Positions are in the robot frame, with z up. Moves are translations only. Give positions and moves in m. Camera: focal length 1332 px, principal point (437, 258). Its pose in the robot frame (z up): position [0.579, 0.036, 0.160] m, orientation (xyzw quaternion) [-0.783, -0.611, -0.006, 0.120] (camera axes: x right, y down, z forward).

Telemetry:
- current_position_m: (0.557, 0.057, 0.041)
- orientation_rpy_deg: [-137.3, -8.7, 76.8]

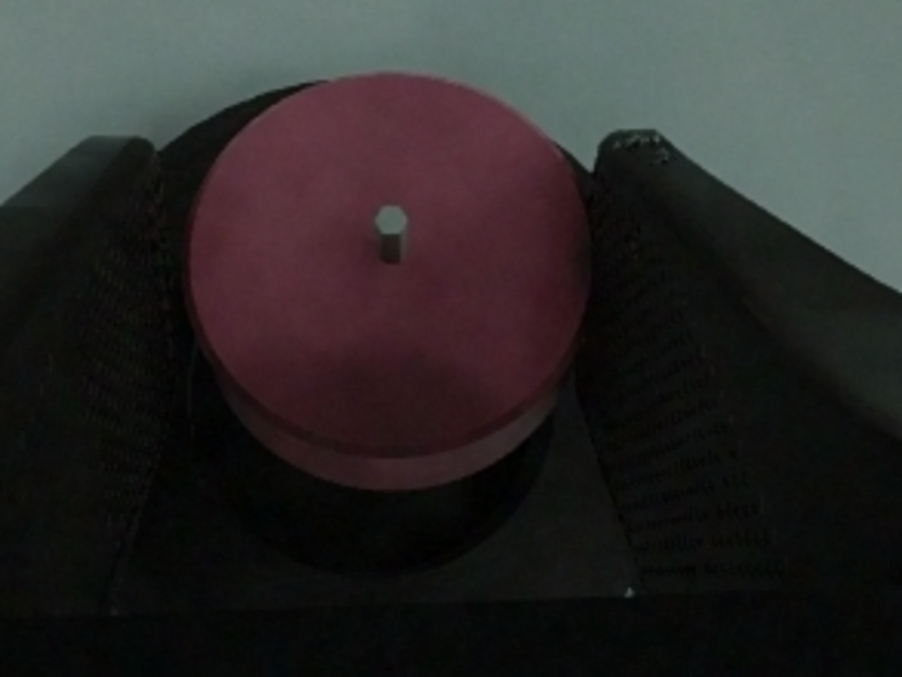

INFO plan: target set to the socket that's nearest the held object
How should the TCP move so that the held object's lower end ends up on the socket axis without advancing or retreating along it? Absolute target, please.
(0.564, 0.055, 0.041)
